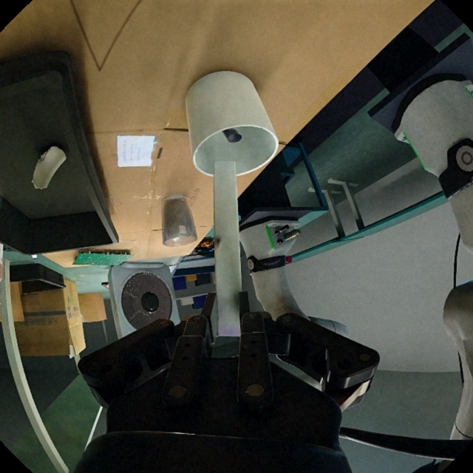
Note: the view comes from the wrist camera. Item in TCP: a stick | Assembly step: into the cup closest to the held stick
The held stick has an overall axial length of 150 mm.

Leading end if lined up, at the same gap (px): (237, 160)
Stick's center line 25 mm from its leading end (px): (224, 185)
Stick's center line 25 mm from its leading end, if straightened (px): (229, 185)
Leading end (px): (224, 161)
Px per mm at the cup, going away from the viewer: 0.6
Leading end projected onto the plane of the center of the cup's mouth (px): (223, 157)

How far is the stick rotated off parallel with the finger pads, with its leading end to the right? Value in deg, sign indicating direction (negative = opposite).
1

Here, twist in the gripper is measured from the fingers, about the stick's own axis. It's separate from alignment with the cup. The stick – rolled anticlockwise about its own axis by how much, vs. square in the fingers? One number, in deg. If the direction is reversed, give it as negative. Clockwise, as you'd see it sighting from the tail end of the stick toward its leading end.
0

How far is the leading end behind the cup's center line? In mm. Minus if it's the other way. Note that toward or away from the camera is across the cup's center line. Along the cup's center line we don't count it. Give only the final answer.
-2.5

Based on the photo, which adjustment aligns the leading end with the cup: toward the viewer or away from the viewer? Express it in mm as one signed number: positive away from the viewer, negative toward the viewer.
2.5
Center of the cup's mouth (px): (236, 155)

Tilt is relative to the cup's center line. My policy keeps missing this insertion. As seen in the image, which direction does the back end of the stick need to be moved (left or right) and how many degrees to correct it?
Right, 10 degrees

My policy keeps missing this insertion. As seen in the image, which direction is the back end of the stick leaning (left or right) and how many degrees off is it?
Left, 10 degrees
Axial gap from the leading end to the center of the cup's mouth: 5.8 mm
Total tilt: 10°
